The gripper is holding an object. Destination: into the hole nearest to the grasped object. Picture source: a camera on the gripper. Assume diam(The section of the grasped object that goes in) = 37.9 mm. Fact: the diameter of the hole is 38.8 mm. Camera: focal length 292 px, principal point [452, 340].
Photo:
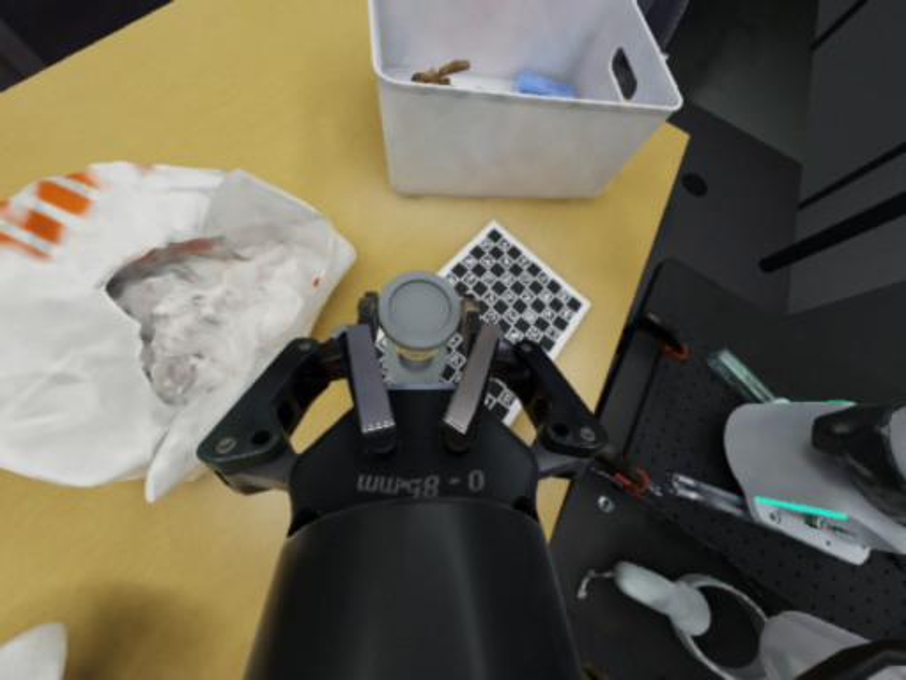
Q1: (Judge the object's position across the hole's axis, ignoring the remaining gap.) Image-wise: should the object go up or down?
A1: Up
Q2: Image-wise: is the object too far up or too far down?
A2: Too far down
